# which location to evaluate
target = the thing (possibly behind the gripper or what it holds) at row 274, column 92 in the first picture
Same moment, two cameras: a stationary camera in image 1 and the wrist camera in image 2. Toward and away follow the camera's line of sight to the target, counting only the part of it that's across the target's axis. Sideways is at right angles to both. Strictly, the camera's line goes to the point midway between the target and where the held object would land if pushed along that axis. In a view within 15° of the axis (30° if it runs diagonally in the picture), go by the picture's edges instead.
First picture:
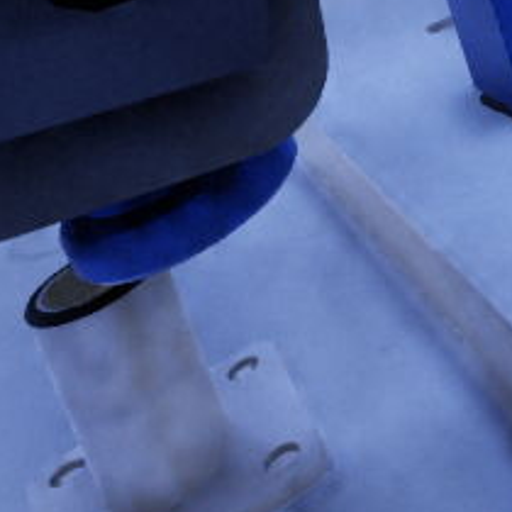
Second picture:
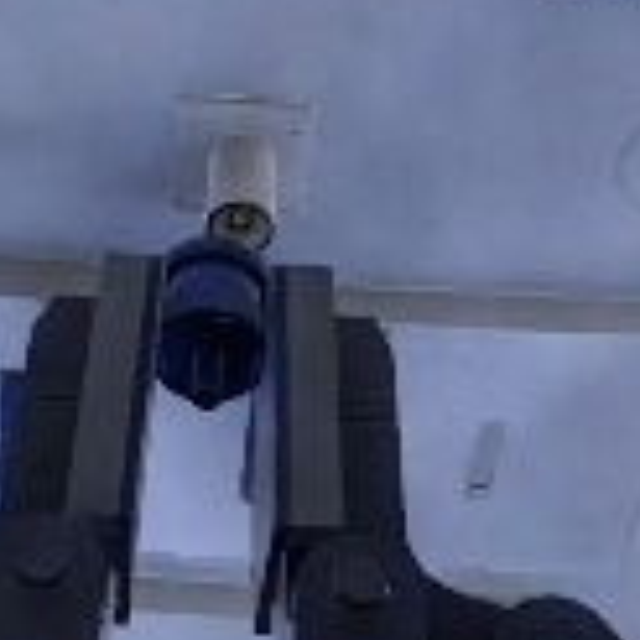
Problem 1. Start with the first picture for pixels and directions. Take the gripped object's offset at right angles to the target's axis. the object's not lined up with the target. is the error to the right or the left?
to the right

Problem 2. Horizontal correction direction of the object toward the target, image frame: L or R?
L

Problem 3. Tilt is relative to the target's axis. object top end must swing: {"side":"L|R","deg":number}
{"side":"R","deg":4.5}

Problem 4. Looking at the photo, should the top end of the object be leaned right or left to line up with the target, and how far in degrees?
Right, 4.5°

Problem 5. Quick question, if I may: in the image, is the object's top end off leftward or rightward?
It is off 4.5° leftward.
